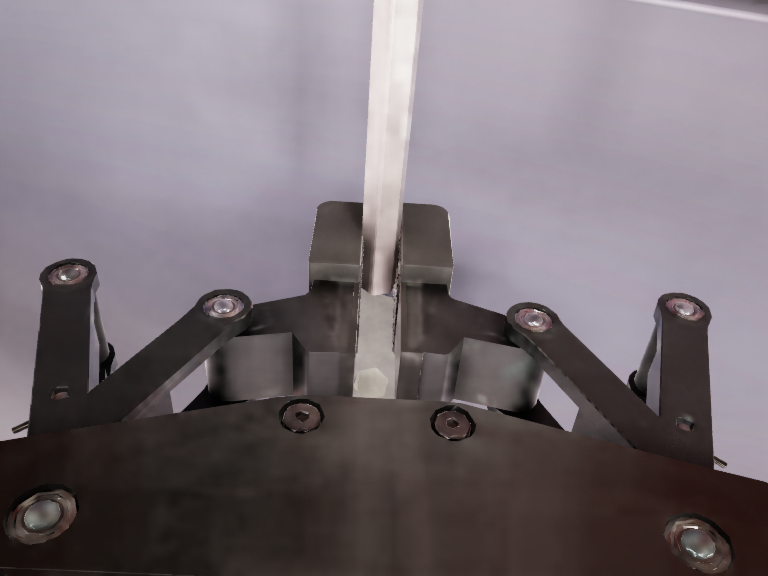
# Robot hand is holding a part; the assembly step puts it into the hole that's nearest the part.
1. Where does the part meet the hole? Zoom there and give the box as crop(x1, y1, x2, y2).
crop(190, 110, 500, 420)
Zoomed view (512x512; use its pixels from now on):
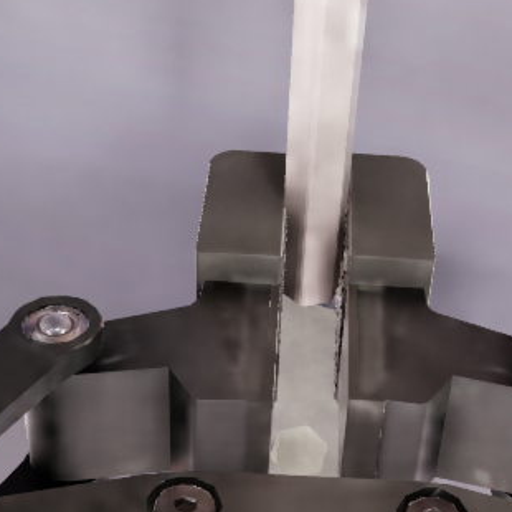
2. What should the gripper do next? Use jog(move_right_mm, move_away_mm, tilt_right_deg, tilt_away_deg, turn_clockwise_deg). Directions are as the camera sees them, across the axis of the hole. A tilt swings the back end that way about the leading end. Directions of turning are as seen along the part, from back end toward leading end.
jog(0.3, -3.9, 0, -16, 0)
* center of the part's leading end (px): (309, 288)
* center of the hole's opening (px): (298, 451)
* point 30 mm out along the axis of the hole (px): (308, 341)
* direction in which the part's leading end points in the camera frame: [-0.06, 0.71, 0.70]
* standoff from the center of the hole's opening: 34.1 mm
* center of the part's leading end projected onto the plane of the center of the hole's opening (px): (298, 422)
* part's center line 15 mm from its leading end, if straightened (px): (315, 205)
